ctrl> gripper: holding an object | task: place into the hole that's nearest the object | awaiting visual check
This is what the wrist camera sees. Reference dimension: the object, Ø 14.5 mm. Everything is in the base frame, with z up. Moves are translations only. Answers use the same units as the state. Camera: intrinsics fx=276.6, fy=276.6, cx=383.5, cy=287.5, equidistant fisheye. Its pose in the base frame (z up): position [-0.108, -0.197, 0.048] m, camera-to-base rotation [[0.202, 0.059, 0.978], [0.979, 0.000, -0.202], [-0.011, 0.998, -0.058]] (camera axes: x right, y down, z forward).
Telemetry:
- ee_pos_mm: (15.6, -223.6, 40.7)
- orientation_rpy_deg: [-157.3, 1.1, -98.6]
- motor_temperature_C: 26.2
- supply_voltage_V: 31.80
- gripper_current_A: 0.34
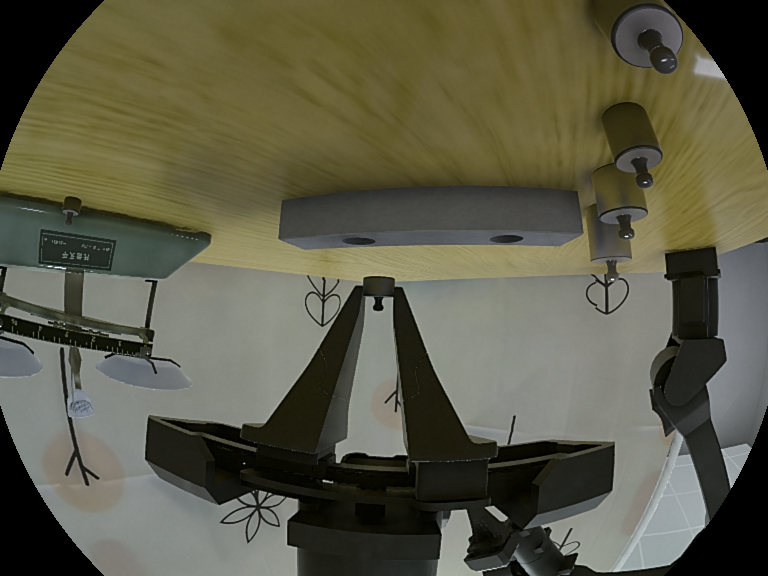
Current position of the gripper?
(15.6, -223.6, 40.7)
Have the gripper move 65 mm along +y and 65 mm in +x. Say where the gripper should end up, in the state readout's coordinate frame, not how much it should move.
(80.6, -158.6, 40.7)
